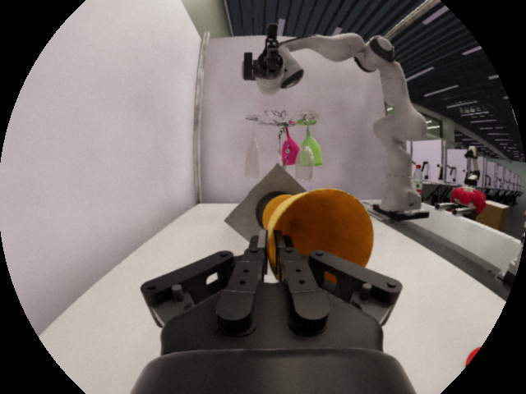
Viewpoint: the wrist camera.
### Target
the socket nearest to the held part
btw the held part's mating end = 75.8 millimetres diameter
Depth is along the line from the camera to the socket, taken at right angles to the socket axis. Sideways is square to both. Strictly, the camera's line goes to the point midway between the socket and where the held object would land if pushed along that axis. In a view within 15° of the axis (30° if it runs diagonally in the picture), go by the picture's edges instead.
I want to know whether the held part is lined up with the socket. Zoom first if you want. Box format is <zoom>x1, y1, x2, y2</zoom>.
<zoom>210, 170, 380, 340</zoom>
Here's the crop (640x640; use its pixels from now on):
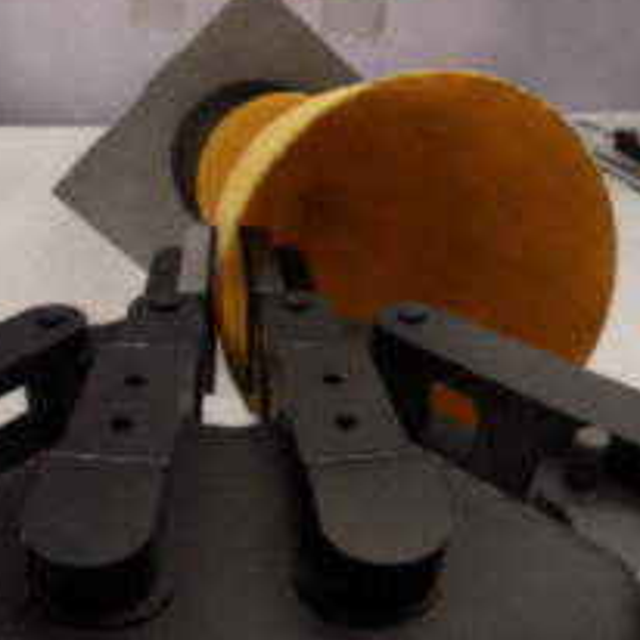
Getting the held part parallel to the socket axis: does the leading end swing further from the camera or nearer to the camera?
nearer
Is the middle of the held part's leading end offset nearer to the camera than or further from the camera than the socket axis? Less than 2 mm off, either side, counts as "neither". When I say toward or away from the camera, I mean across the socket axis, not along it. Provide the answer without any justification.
further
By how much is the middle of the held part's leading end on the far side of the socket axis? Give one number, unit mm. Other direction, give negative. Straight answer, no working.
+5.7
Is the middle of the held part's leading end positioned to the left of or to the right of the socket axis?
right
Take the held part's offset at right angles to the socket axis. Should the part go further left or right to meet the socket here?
left
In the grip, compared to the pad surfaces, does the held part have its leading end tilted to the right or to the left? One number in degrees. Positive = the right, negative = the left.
-4.7
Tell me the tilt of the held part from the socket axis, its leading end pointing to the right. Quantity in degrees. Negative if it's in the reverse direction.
-5.1
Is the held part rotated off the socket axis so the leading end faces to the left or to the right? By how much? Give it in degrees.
left, 5.1 degrees
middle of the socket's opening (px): [253, 163]
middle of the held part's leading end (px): [287, 183]
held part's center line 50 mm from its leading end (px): [312, 200]
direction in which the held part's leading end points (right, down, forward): [-0.05, -0.01, 1.00]
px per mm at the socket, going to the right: 2.2
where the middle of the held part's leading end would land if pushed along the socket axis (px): [277, 164]
